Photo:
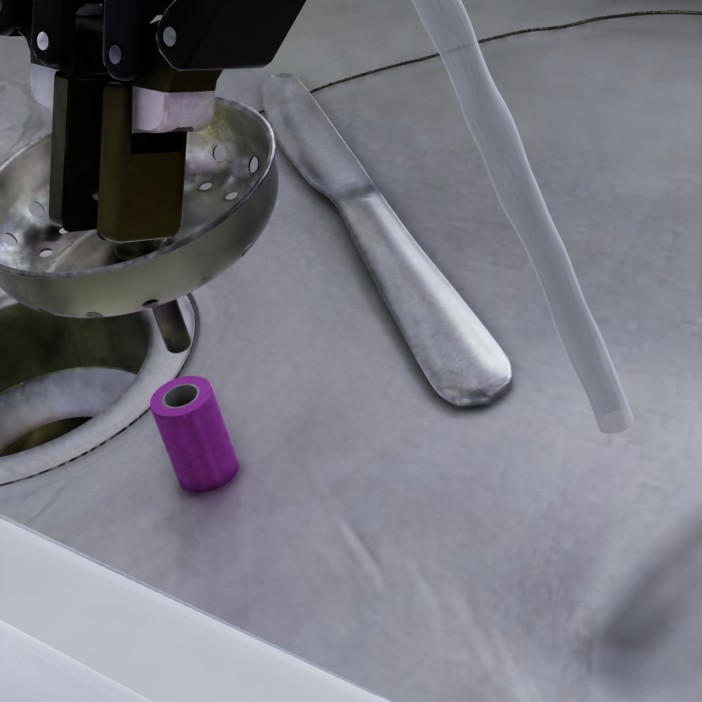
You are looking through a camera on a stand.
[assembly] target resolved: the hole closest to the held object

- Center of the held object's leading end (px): [179, 347]
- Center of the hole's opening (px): [180, 395]
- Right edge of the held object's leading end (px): [192, 343]
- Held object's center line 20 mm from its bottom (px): [157, 285]
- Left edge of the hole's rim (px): [164, 401]
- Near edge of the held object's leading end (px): [182, 354]
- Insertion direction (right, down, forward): [0.24, 0.79, 0.57]
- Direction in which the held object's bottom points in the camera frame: [0.24, 0.78, 0.57]
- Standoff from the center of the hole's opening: 14 mm
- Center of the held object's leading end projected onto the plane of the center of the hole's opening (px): [194, 388]
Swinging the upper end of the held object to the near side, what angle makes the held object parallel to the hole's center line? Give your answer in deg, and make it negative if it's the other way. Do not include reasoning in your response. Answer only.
0
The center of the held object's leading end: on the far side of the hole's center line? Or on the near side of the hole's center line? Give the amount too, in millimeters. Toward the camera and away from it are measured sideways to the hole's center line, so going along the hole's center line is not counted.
1 mm to the far side
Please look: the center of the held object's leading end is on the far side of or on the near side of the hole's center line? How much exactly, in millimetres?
1 mm to the far side
